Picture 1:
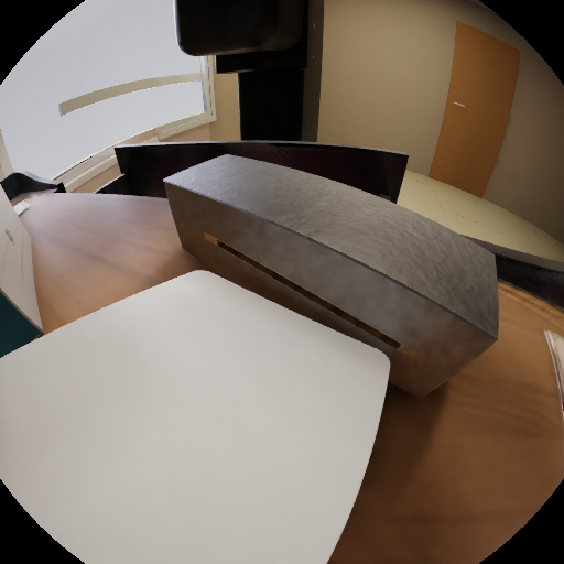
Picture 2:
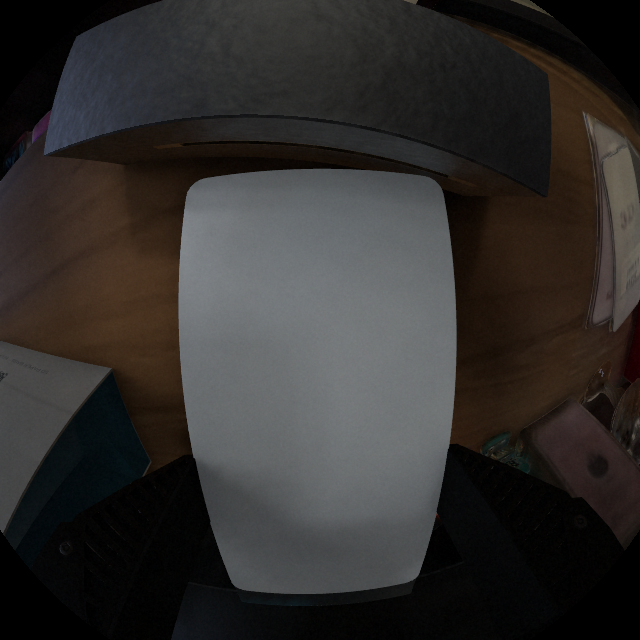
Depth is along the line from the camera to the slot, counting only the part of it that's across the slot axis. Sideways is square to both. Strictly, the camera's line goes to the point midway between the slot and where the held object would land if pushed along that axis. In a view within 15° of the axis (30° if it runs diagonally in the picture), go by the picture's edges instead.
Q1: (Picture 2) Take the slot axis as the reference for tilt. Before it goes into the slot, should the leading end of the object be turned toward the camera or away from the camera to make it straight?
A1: toward

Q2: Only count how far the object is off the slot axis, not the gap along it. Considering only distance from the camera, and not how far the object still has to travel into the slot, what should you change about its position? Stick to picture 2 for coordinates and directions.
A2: Move it closer to the camera

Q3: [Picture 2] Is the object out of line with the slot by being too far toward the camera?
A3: No

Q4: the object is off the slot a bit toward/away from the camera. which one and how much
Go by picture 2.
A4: away, 7.4 mm

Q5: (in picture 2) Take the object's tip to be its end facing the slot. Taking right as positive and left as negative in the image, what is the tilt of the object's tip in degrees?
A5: -7°

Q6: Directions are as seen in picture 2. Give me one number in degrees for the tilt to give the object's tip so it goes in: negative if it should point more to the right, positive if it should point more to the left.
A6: -7°

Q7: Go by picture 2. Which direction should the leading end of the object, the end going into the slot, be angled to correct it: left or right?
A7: right

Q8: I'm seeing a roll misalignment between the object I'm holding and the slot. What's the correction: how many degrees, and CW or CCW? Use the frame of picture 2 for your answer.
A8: 2° CW

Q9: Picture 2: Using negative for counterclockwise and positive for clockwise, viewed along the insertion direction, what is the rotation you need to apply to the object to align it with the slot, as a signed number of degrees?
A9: +2°
